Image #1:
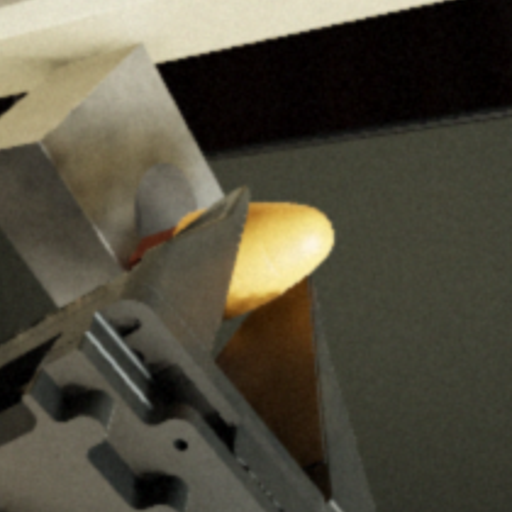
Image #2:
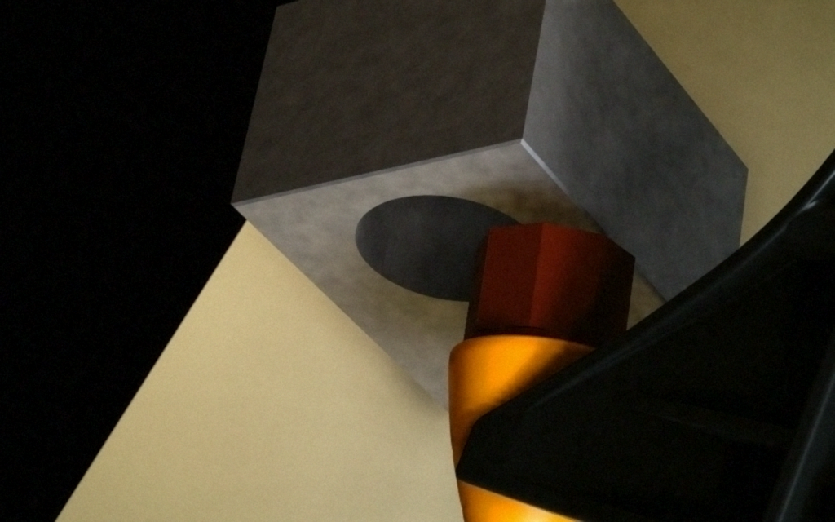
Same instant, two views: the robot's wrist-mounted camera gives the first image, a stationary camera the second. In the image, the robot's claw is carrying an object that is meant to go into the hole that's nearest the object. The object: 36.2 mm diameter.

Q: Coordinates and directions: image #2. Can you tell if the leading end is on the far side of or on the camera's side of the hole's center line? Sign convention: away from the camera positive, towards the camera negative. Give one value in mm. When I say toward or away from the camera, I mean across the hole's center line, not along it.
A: -23

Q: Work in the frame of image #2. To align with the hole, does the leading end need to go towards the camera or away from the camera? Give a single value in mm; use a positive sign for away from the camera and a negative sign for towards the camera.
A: 23

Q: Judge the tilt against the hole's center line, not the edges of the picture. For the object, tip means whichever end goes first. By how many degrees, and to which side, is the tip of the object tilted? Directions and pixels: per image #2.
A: 2.2° to the left

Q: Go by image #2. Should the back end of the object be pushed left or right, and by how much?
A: Left, 2.2°

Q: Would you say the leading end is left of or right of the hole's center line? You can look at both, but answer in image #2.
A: Right

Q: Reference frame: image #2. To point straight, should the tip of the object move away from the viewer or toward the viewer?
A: away

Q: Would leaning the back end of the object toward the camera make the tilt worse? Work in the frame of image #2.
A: No
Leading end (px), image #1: [159, 279]
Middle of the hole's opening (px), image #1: [168, 211]
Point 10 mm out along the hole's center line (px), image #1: [188, 210]
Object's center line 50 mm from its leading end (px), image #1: [273, 244]
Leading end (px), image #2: [556, 250]
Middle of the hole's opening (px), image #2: [449, 249]
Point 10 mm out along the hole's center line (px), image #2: [441, 290]
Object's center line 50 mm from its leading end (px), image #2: [526, 494]
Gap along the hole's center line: 10 mm
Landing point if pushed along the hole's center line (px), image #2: [562, 207]
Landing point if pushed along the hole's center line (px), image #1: [138, 279]

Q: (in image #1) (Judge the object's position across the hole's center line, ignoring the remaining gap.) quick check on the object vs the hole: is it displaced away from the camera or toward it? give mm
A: toward the camera, 19 mm

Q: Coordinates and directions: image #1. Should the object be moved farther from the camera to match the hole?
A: Yes

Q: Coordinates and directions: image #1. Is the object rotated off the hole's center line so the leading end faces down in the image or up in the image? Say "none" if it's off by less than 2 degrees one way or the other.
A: Down

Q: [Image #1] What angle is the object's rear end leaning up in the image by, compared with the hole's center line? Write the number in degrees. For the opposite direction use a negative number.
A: 13.4
